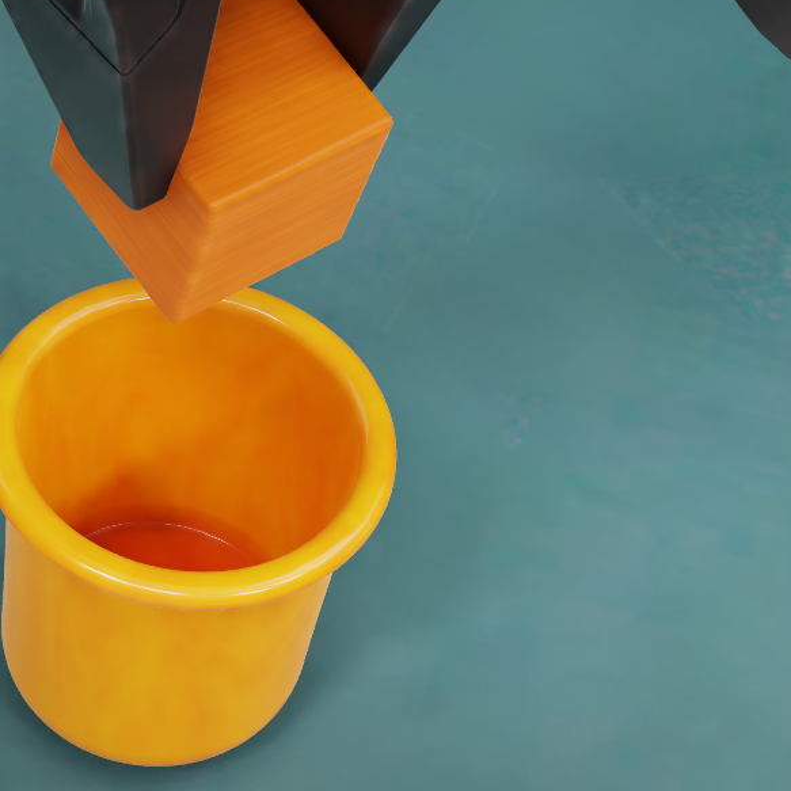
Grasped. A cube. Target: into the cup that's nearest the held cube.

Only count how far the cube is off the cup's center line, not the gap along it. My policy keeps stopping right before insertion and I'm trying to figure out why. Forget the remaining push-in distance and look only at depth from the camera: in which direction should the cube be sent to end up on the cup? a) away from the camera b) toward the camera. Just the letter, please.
a
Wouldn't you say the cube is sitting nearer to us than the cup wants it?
Yes
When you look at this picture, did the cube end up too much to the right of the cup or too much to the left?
left
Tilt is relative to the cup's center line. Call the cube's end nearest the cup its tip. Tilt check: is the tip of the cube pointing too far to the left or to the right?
left
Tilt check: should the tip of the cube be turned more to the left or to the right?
right
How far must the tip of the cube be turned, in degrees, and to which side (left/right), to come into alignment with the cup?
5 degrees, right
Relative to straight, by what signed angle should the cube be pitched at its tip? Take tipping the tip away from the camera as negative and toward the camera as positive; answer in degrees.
+10°
